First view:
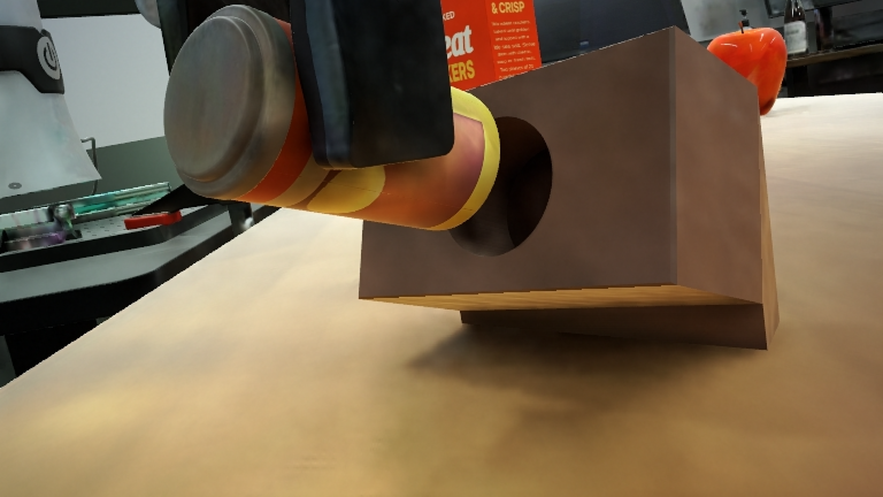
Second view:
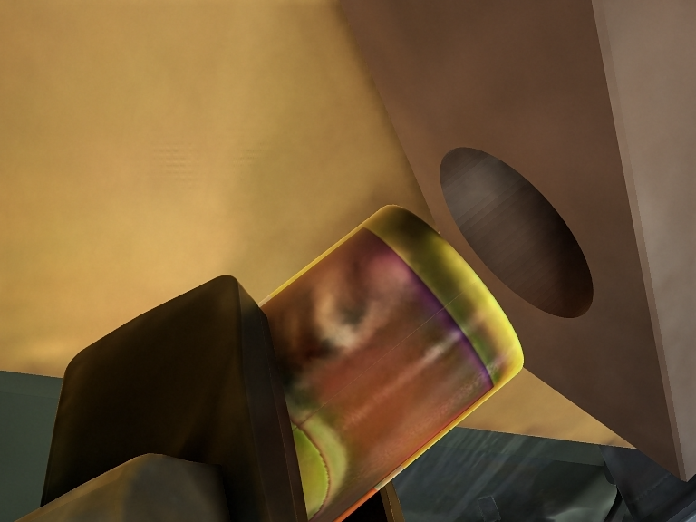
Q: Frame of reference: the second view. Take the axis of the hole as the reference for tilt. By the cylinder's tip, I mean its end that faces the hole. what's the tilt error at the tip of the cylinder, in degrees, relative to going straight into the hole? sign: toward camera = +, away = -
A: +5°
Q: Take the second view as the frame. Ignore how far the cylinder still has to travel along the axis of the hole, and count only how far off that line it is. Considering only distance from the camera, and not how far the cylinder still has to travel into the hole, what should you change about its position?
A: Move it farther from the camera
